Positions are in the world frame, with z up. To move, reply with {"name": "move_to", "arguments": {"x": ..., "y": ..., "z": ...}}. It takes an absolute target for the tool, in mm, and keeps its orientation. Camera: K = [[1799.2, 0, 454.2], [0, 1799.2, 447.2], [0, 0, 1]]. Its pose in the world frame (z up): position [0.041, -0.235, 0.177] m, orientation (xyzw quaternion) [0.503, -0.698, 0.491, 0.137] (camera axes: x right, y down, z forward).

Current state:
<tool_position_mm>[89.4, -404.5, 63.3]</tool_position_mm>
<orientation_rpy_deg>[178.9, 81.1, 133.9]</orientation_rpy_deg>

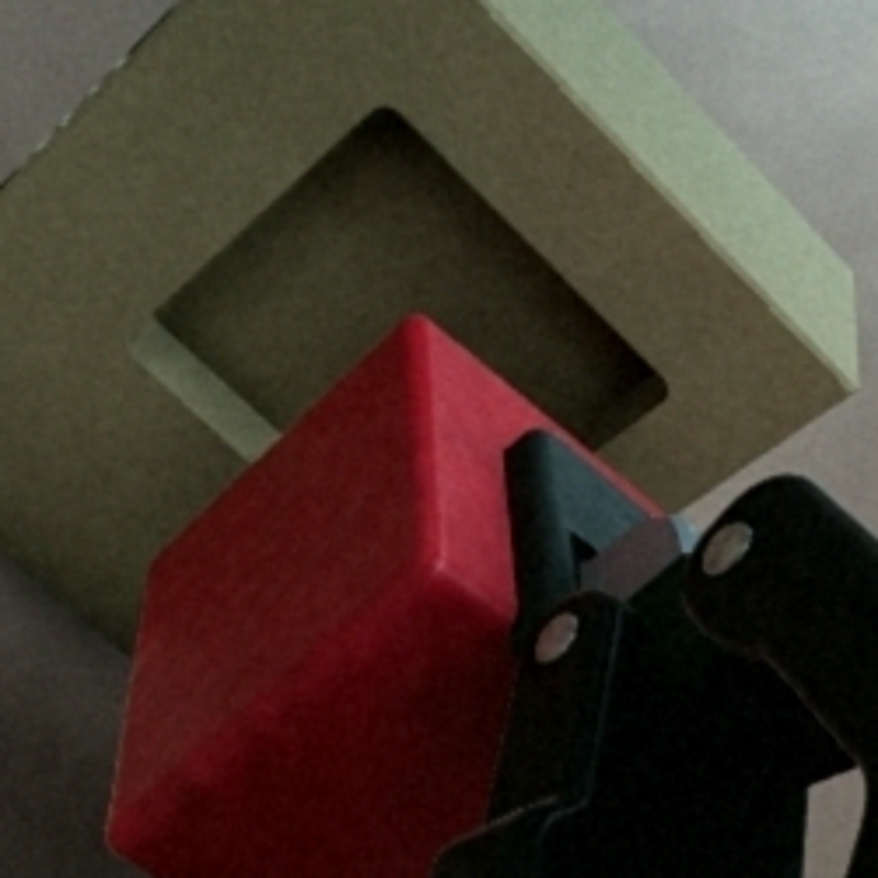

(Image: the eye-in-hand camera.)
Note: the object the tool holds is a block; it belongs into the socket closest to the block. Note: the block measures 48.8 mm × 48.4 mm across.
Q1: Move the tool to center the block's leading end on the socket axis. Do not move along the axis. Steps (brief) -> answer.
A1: Now at [89.4, -404.5, 63.3]
Move by [12.0, 9.5, 5.3]
x: 89.4 + 12.0 = 101.4
y: -404.5 + 9.5 = -395.0
z: 63.3 + 5.3 = 68.6
Answer: {"name": "move_to", "arguments": {"x": 101.4, "y": -395.0, "z": 68.6}}
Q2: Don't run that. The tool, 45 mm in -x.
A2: {"name": "move_to", "arguments": {"x": 44.4, "y": -404.5, "z": 63.3}}
